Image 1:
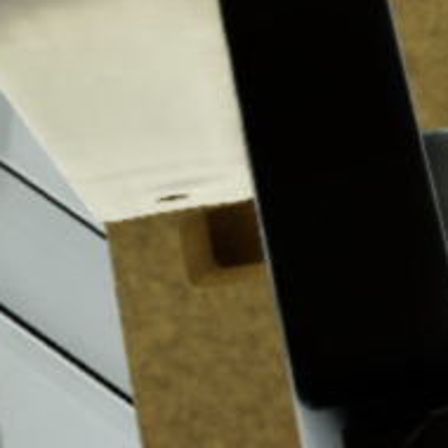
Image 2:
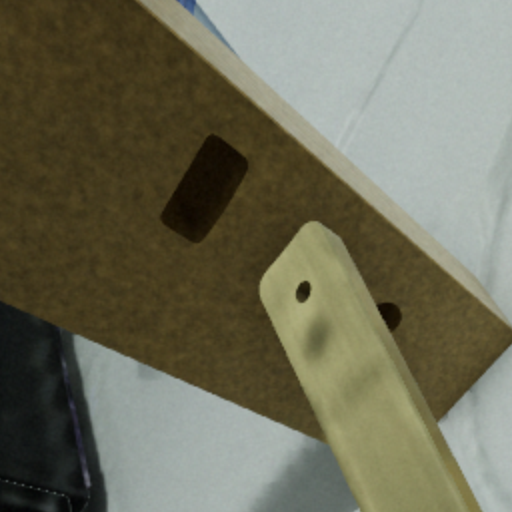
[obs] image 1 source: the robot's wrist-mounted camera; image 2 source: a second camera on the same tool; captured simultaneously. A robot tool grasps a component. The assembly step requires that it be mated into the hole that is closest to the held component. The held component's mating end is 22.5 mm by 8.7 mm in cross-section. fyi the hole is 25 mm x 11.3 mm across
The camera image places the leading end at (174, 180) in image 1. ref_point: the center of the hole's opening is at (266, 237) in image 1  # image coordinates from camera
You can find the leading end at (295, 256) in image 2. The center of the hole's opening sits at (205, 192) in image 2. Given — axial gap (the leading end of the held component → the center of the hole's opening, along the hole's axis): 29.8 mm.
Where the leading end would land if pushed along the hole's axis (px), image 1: (199, 172)
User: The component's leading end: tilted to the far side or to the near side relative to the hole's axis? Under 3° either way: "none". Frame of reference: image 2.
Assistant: Near side
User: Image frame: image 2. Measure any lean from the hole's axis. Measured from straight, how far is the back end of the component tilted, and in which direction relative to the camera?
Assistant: 11°, away from the camera
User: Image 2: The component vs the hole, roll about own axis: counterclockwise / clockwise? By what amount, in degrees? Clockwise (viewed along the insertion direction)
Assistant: 0°
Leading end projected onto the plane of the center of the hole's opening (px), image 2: (262, 193)
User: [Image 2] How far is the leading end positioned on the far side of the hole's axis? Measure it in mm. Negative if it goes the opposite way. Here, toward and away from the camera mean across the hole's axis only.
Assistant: 5
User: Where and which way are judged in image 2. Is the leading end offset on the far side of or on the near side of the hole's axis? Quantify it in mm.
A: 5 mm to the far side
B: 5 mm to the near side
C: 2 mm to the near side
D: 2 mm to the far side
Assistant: A
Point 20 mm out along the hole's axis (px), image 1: (254, 247)
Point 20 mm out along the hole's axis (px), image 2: (223, 234)
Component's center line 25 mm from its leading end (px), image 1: (163, 154)
